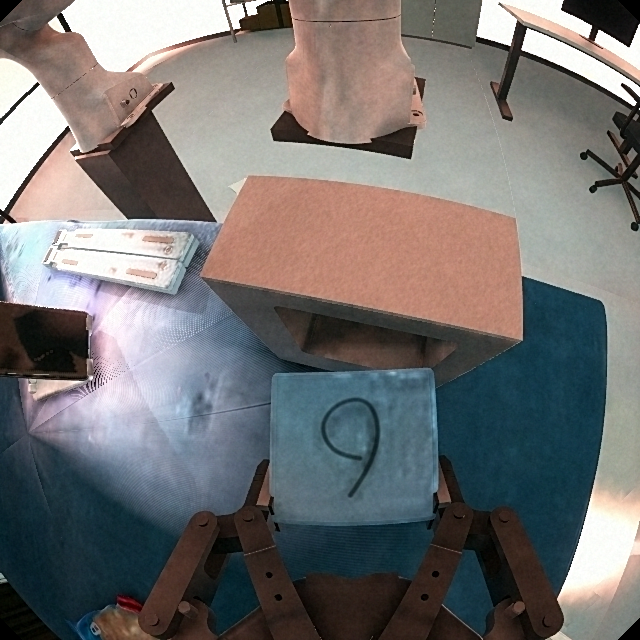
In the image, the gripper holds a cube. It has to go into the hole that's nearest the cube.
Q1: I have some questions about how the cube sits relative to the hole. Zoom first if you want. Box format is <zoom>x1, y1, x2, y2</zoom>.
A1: <zoom>220, 300, 560, 640</zoom>
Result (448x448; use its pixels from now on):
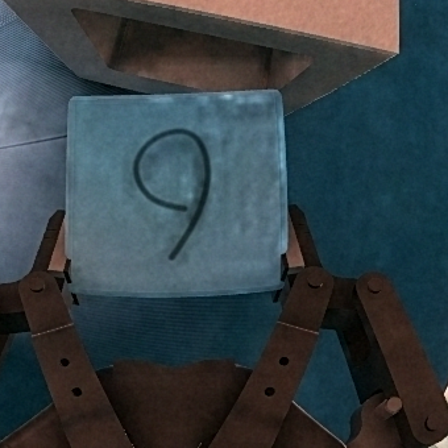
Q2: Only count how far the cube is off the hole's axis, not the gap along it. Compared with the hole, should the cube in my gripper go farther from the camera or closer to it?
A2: It should go closer to the camera.
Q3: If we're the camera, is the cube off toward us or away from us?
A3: away from us
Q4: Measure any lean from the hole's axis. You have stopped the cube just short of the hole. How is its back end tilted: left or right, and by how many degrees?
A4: Right, 14.7°
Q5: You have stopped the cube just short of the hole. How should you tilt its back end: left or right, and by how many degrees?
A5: Left, 14.7°
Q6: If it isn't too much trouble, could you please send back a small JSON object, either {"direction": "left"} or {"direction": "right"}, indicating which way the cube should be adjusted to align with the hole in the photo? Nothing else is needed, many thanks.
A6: {"direction": "right"}
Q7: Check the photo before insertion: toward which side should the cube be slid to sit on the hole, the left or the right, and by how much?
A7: The right, 1.5 mm
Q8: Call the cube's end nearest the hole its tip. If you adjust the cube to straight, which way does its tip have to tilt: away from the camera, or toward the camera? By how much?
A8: Away from the camera, 3.4 degrees
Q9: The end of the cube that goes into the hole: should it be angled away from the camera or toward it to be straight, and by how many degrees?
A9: Away from the camera, 3.4°
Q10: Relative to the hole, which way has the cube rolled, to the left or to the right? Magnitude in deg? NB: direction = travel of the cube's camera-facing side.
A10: Right, 0.1 degrees
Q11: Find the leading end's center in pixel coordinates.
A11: (175, 103)
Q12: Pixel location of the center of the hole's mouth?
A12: (188, 65)
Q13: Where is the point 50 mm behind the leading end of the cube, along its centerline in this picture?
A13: (178, 227)
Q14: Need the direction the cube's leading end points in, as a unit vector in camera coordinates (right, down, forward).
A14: [-0.01, -0.96, 0.29]
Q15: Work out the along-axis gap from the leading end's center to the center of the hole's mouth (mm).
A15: 11.9 mm
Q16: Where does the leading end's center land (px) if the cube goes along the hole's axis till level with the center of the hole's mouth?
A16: (182, 75)
